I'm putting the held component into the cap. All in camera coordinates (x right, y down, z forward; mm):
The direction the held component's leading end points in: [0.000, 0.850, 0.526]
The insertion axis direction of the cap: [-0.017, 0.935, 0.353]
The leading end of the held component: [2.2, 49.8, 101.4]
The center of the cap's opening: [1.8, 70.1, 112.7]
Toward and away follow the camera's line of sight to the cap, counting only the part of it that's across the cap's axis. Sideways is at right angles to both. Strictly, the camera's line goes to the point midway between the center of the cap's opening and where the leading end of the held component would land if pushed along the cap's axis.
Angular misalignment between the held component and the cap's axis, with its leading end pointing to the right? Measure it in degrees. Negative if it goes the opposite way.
0
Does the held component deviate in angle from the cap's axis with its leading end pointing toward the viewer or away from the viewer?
Away
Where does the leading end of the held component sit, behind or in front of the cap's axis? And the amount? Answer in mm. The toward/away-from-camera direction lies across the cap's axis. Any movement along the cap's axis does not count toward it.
In front, 3.4 mm
